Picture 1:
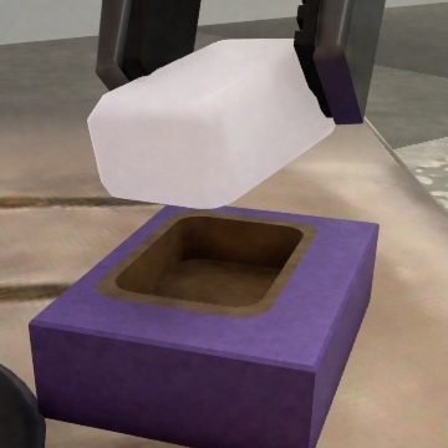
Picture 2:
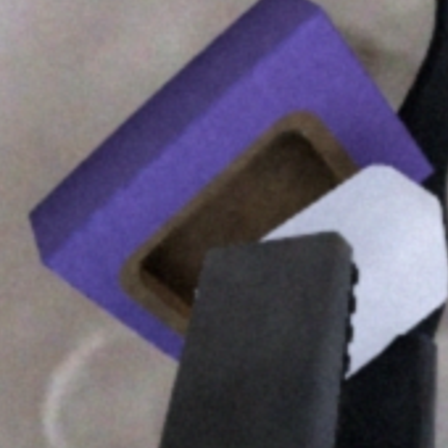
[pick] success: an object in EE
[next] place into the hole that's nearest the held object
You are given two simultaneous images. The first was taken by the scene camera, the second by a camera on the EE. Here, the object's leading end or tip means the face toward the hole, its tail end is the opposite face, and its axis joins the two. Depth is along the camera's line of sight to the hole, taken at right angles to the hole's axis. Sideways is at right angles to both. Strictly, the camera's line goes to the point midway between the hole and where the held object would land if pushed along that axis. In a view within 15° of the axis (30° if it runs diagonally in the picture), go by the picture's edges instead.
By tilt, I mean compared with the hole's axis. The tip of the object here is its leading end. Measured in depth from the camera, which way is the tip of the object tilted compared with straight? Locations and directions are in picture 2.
Toward the camera

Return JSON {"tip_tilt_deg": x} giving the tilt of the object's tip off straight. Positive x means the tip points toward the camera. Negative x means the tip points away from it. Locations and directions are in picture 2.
{"tip_tilt_deg": 7}

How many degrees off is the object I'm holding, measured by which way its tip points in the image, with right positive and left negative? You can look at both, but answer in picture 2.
-7°

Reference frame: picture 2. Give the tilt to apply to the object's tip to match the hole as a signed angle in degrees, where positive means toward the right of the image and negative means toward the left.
+7°

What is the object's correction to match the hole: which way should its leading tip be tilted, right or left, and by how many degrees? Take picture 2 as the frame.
Right, 7 degrees

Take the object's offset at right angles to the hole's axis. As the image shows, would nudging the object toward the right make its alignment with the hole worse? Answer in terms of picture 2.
Yes

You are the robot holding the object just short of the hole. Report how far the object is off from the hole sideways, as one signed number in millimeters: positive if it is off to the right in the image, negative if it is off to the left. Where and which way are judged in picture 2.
+4.0 mm

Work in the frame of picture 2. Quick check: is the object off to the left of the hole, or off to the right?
It's off to the right.

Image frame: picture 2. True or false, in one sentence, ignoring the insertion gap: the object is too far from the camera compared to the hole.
False, it is not too far from the camera.

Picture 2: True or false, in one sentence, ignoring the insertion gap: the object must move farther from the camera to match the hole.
True, it must move farther from the camera.

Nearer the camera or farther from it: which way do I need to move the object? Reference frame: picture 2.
Farther from it.

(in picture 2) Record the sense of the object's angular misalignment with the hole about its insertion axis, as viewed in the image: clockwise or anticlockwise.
clockwise

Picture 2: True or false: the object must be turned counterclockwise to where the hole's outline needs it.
True

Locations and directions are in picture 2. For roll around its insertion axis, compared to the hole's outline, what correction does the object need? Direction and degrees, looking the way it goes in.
Counterclockwise 17°
